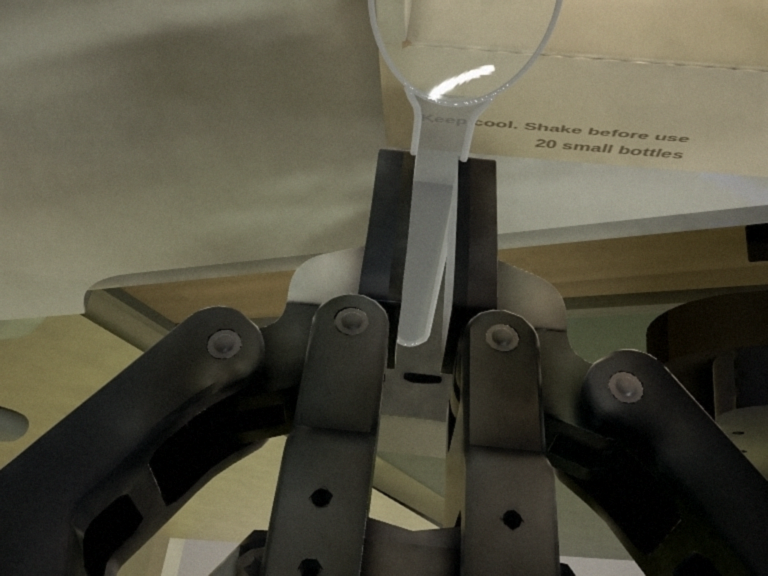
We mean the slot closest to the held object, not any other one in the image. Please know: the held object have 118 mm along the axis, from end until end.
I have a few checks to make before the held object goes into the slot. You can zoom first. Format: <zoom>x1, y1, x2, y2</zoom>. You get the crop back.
<zoom>290, 220, 490, 420</zoom>
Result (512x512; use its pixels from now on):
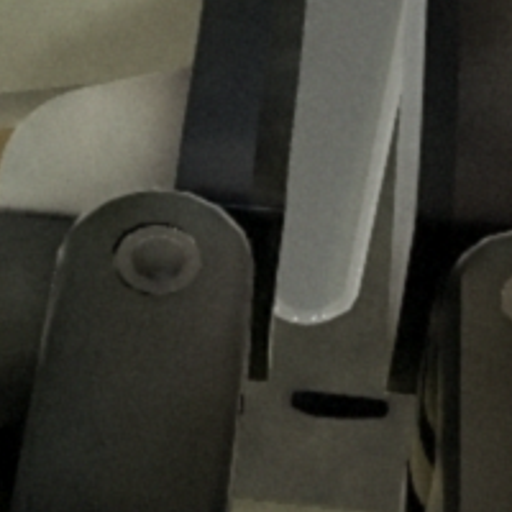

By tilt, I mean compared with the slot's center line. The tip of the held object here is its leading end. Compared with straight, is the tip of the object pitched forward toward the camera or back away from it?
The tip is pitched forward toward the camera.

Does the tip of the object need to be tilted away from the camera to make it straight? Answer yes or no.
yes

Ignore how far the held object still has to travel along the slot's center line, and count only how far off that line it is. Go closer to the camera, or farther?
Farther.

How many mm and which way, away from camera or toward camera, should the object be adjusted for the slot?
2.7 mm away from the camera.
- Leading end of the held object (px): [300, 317]
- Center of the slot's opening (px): [338, 406]
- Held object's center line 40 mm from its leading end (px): [343, 64]
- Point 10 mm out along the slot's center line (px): [346, 377]
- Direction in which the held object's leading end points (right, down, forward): [-0.07, 0.59, 0.80]
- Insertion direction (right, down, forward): [-0.04, 0.43, 0.90]
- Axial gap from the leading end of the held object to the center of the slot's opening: 31.6 mm
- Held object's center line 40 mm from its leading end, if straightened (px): [330, 140]
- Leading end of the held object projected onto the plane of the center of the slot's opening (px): [283, 417]
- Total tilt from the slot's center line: 11°
